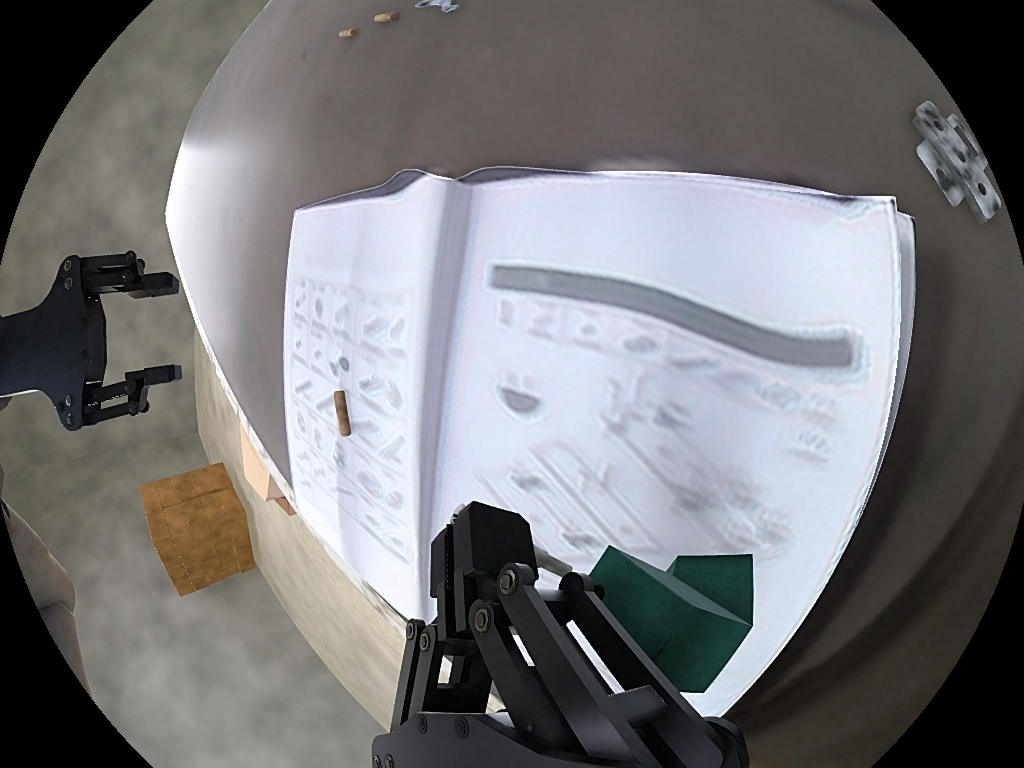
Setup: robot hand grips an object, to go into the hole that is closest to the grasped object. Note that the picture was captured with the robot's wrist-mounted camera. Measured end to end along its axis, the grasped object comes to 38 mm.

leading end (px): (567, 571)
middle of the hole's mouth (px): (595, 596)
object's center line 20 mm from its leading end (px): (512, 544)
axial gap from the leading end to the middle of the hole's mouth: 9 mm
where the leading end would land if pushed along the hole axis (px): (588, 580)
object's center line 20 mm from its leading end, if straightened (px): (512, 546)
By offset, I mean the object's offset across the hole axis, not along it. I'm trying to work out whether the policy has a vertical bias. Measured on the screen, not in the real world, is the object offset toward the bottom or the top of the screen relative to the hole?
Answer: Top
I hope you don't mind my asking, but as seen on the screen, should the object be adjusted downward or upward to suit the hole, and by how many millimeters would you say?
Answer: Downward, 4 mm
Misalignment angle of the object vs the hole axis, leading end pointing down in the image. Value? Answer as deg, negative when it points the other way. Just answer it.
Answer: 1
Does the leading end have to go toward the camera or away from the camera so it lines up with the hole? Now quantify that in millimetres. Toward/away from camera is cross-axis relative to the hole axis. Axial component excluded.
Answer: 6 mm toward
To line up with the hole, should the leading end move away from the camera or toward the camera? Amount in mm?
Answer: 6 mm toward
